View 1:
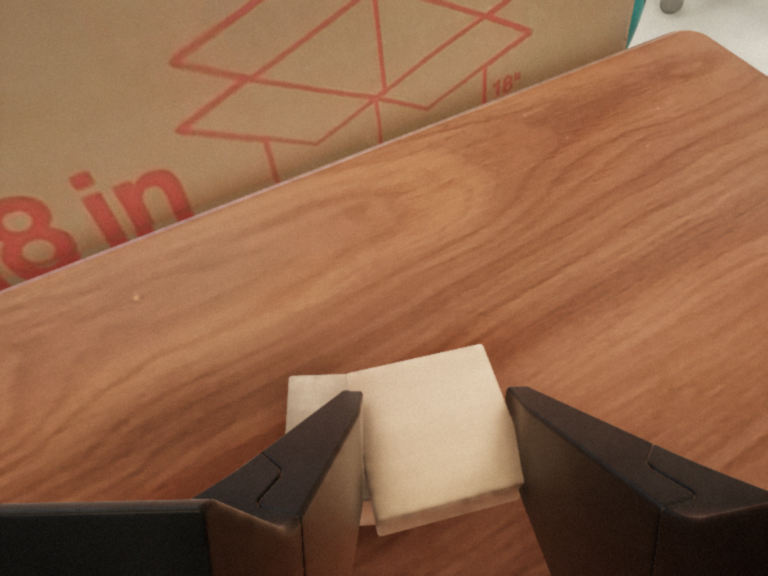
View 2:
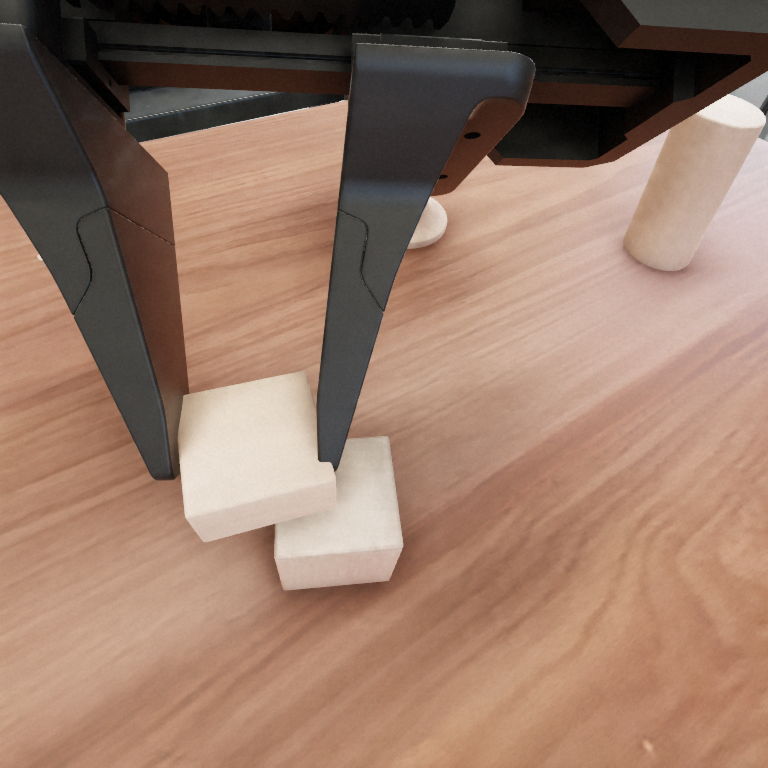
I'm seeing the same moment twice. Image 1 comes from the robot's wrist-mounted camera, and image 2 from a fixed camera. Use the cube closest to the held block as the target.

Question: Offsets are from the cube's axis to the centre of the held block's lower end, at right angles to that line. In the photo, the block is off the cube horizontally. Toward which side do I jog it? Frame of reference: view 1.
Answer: The left side

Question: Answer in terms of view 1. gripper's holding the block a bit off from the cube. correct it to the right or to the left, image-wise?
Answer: to the left

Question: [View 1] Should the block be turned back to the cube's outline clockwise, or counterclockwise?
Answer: clockwise

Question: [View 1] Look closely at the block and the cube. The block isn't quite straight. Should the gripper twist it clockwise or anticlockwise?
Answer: clockwise

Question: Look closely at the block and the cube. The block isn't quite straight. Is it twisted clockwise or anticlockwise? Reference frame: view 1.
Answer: anticlockwise

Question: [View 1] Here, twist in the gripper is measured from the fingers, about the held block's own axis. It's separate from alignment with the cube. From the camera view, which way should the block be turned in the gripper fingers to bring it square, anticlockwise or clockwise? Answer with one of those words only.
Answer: clockwise

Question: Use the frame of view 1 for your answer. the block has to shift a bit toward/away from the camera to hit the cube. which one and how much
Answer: away, 4.9 mm

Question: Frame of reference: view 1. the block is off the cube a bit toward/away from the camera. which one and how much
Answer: toward, 4.9 mm
